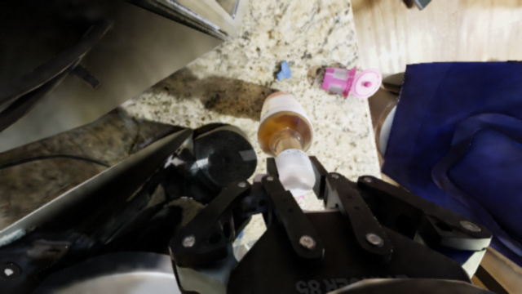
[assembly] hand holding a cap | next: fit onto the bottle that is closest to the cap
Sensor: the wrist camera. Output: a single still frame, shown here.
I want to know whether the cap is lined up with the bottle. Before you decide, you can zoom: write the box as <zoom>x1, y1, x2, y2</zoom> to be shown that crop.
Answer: <zoom>230, 120, 330, 220</zoom>
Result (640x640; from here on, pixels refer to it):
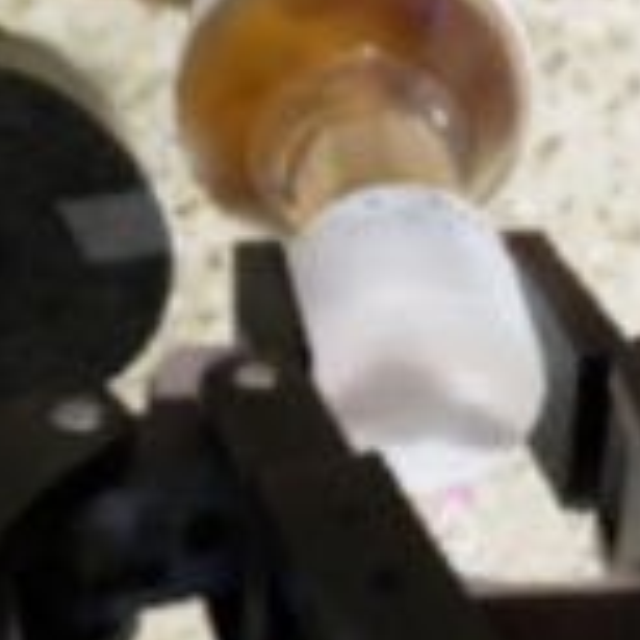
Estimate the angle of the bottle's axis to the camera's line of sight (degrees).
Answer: 29
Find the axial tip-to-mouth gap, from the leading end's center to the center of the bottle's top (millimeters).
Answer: 7
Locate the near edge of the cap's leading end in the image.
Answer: [377, 185]
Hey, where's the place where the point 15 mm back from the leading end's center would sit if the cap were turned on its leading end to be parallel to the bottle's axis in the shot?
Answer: [407, 342]
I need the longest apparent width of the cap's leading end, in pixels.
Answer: 225
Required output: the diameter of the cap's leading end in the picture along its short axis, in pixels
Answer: 187
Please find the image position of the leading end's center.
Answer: [395, 281]
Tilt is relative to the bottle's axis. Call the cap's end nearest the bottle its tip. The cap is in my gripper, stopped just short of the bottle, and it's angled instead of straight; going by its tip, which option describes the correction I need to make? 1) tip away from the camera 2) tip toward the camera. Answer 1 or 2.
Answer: 1
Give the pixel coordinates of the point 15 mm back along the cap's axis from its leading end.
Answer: [408, 350]
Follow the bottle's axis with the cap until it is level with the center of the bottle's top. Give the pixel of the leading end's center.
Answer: [390, 255]
